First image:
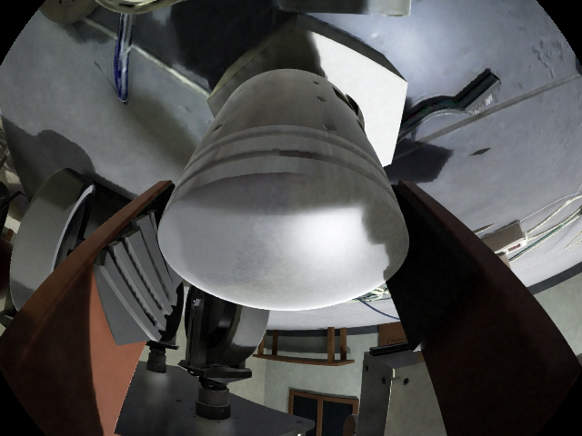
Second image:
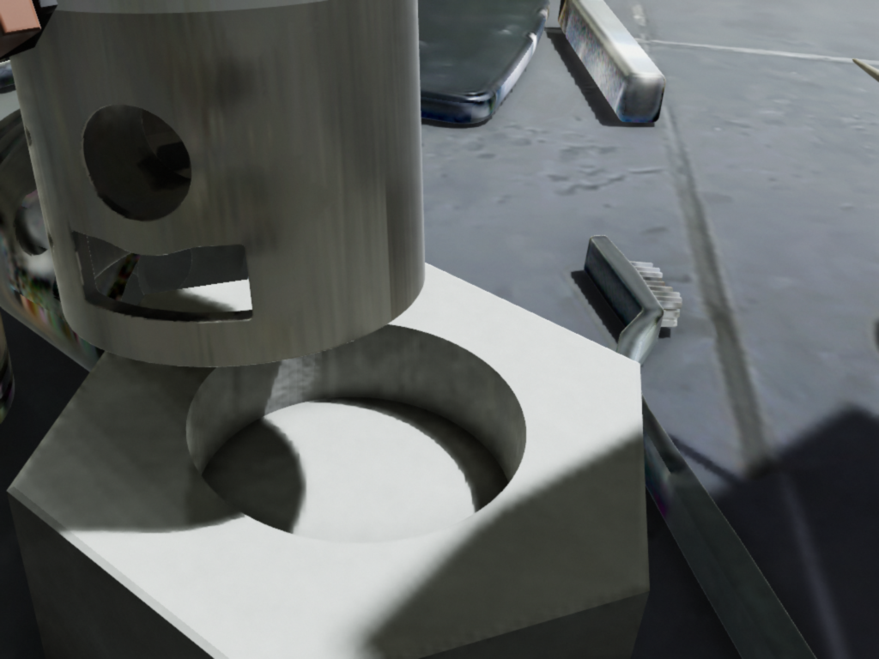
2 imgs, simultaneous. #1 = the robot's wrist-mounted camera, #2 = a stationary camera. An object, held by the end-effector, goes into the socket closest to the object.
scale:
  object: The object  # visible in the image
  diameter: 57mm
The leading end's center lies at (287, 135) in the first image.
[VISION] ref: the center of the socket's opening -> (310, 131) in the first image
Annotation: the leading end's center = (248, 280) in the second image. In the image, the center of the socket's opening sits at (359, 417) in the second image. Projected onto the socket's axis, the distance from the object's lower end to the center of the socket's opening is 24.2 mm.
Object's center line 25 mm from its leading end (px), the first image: (286, 173)
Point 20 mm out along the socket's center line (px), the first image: (311, 156)
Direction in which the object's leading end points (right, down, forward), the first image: [0.01, -0.77, 0.64]
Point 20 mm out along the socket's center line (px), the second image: (362, 322)
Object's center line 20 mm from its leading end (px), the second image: (234, 161)
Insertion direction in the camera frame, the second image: [-0.07, 0.82, 0.57]
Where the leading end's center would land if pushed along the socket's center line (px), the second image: (253, 397)
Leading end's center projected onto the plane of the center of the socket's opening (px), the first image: (289, 106)
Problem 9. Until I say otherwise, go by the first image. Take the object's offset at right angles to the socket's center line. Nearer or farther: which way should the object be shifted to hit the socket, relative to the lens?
Farther
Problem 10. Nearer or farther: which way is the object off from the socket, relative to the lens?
Nearer
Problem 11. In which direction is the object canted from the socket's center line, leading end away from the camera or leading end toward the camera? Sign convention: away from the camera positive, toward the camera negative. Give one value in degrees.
9
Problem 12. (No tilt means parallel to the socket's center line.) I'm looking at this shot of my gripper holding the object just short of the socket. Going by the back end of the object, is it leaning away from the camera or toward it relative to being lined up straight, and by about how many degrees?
Toward the camera, 9°
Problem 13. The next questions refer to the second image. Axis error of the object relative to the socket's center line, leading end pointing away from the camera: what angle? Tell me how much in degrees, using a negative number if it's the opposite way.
-8
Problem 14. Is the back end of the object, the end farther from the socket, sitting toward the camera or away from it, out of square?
Away from it
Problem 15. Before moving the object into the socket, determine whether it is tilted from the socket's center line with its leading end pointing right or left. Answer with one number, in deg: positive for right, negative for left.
4
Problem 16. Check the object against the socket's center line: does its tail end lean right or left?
Left
